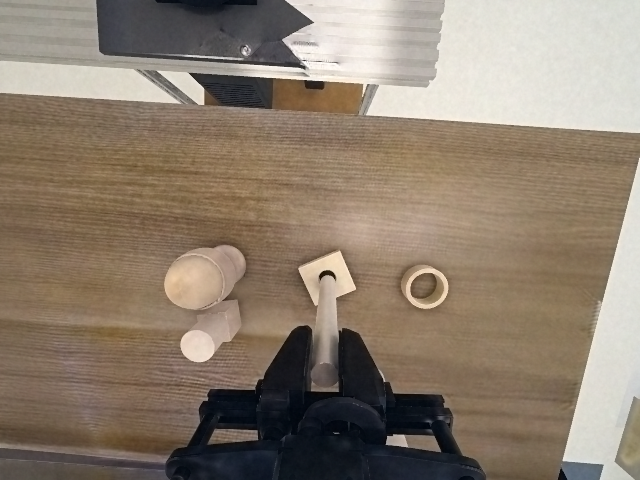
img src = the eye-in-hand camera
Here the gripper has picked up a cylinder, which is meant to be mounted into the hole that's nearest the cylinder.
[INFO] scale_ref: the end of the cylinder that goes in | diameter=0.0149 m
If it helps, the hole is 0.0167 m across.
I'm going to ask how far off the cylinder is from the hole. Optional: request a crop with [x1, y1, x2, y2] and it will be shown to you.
[280, 250, 380, 350]
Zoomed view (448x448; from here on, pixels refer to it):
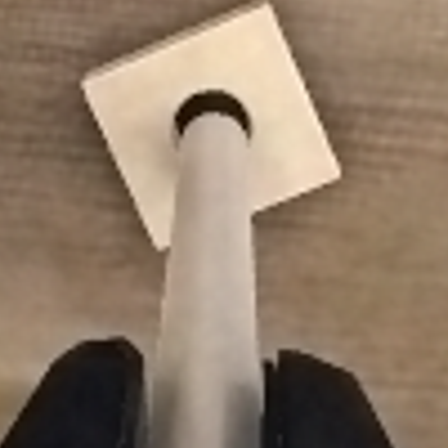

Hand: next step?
Swing the cylinder's tail end 4 degrees nearer to the camera, pivoting on its leading end. Shift the cylinder 3.5 mm nearer to the camera. Then push it straight in.

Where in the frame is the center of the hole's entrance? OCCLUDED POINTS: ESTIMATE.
(211, 128)

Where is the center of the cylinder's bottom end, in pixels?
(214, 144)

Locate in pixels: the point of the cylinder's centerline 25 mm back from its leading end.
(214, 193)

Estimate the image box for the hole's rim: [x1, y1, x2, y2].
[173, 90, 249, 165]

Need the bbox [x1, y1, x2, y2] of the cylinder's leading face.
[180, 113, 247, 175]

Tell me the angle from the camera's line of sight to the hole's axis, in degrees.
18

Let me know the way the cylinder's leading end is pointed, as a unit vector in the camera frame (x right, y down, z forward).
[0.03, -0.21, 0.98]

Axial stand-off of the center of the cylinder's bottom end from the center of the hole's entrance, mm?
Hard to tell from this far: probably 0 to 8 mm. A closer look would settle it.

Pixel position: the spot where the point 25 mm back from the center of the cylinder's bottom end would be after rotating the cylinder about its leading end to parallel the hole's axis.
(215, 185)

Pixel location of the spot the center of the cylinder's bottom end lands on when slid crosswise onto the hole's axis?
(211, 129)

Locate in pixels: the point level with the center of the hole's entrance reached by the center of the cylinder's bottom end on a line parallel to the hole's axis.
(214, 143)
